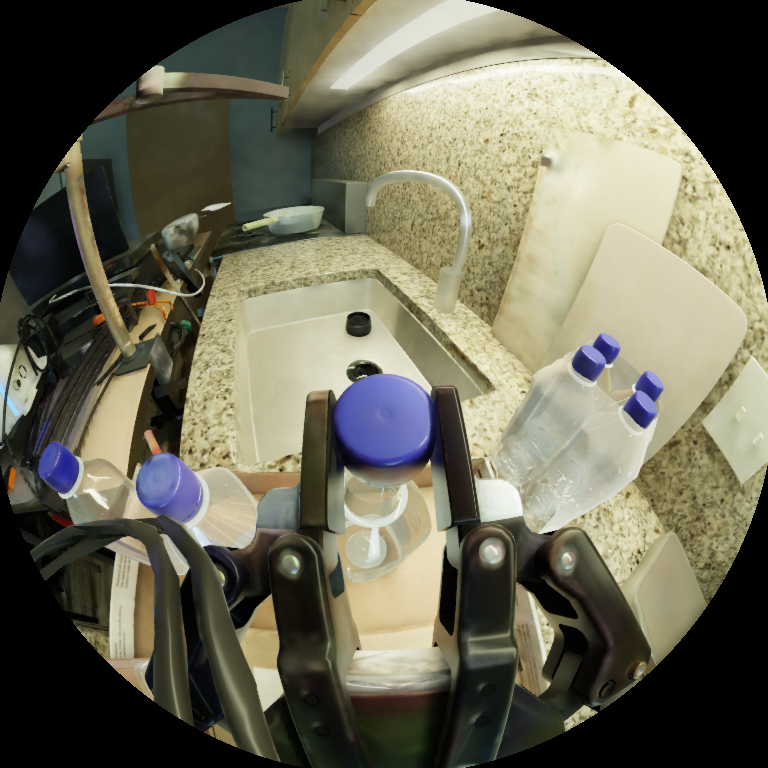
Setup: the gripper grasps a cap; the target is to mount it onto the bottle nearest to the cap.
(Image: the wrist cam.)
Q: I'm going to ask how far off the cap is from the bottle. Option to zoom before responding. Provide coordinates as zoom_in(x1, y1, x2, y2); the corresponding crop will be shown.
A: zoom_in(260, 360, 440, 540)
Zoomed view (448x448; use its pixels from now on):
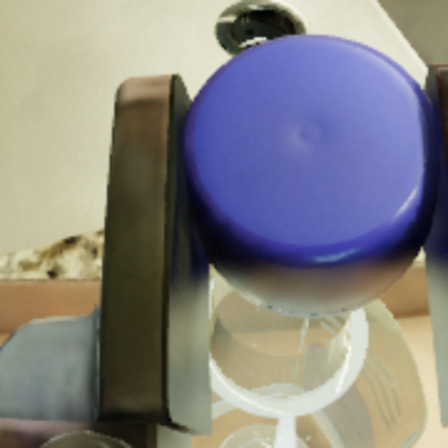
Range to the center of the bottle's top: 11.1 cm
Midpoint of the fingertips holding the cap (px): (308, 104)
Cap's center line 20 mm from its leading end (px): (310, 141)
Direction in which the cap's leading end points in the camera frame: [0.01, 0.57, 0.82]
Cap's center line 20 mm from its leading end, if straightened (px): (326, 114)
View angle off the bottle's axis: 26°
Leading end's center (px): (312, 212)
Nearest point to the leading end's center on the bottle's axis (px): (291, 210)
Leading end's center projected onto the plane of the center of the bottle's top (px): (300, 290)
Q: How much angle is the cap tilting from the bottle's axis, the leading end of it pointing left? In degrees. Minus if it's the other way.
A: -4
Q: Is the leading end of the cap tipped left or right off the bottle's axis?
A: Right
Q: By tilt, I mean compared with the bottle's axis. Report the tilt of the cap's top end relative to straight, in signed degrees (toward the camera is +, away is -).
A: +11°
